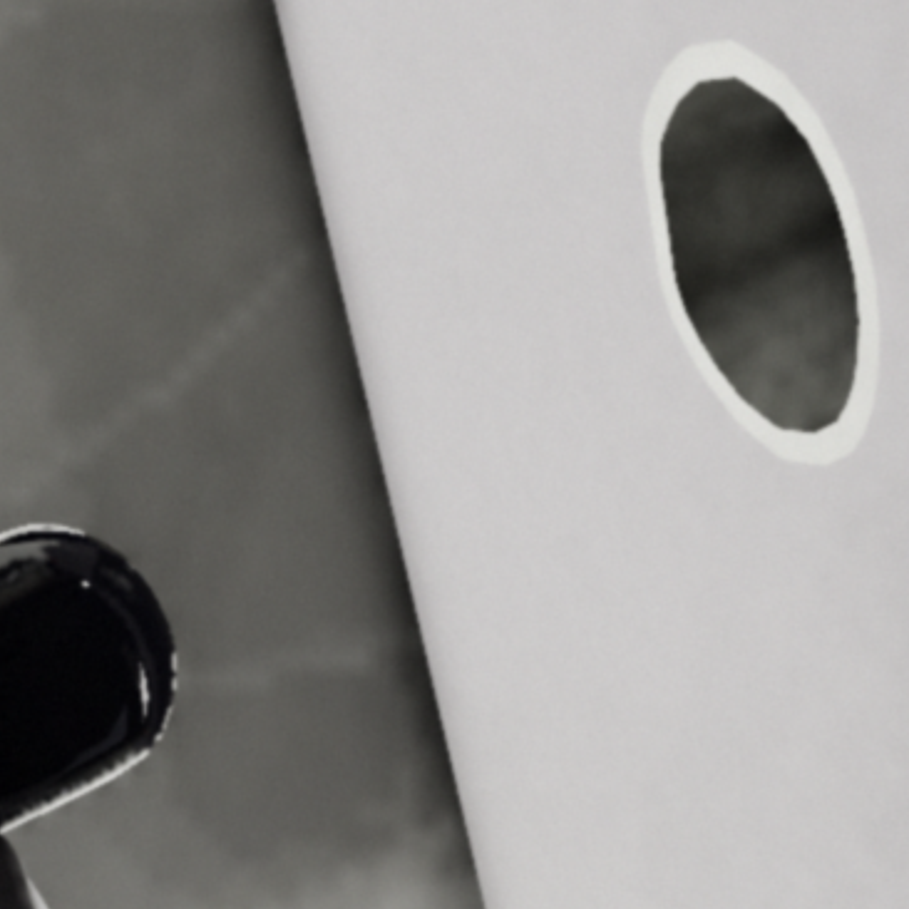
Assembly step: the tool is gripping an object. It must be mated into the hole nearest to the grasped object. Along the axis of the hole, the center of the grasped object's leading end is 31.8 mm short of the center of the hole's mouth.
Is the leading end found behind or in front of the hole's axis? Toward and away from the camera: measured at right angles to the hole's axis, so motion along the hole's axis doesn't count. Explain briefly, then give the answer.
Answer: Leading end at [158, 604], hole at [756, 260]
Gap along the axis ≈ 31.8 mm
Pushed straight in, it lands at [754, 318]
Its miss has a component of 26.8 px away from the viewer
Scale that way ≈ 11.82 px/mm
Offset = 26.8 / 11.82 = 2.3 mm
Answer: behind

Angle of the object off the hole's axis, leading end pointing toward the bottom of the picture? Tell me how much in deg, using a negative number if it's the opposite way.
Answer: -2

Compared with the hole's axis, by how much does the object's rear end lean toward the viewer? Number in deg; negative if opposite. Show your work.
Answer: If it were straight, the object would be seen about 76° from end-on
It's seen about 86° from end-on
Its rear end leans 86 - 76 = 10° away from the viewer, so its leading end points toward the viewer
Answer: -10
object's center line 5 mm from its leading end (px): [58, 657]
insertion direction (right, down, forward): [0.88, -0.43, 0.18]
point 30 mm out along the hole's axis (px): [183, 533]
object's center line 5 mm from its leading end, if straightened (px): [58, 653]
